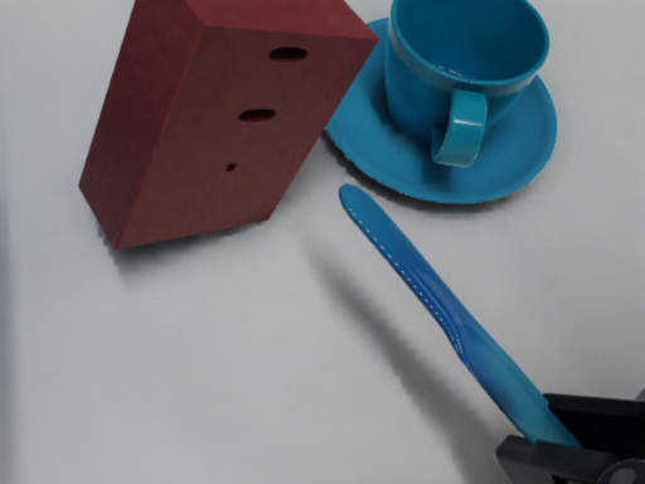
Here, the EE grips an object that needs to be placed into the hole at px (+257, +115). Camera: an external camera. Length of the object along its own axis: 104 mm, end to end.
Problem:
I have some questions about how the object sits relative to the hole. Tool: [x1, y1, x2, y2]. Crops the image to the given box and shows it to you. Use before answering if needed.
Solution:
[190, 60, 470, 340]
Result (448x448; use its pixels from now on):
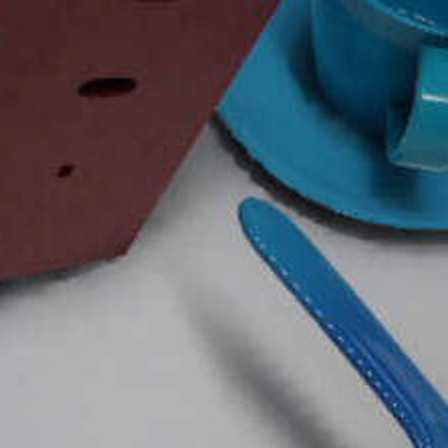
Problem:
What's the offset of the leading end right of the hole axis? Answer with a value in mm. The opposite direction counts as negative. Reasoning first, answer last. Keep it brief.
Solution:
Leading end at [244, 201], hole at [107, 87]
Gap along the axis ≈ 29.7 mm
Pushed straight in, it lands at [150, 81]
Its miss has a component of 37.9 px right
Scale that way ≈ 5.71 px/mm
Offset = 37.9 / 5.71 = 6.6 mm
Answer: 6.6
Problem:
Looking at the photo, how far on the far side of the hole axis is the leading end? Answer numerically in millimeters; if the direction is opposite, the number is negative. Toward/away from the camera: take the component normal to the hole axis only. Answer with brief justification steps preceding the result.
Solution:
Leading end at [244, 201], hole at [107, 87]
Gap along the axis ≈ 29.7 mm
Pushed straight in, it lands at [150, 81]
Its miss has a component of 21.8 px farther from the camera
Scale that way ≈ 3.23 px/mm
Offset = 21.8 / 3.23 = 6.7 mm
Answer: 6.7
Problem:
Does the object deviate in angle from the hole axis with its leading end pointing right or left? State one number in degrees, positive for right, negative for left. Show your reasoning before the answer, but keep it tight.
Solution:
Leading end at [244, 201]
30 mm back along its center line: [361, 338]
If it were straight, that would be at [352, 338]
The difference has a component of 8.1 px right
At about 6.28 px/mm, that's 8.1 / 6.28 = 1.3 mm
Its back end leans asin(1.3 / 30) = 2° that way, so its leading end points left
Answer: -2
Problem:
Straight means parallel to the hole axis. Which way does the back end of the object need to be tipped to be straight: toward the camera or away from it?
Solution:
The back end needs to be tipped toward the camera.
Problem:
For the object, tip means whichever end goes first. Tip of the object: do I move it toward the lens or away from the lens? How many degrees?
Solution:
Away from the lens, 14°
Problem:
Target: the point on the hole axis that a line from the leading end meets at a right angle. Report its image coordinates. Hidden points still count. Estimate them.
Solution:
[201, 212]
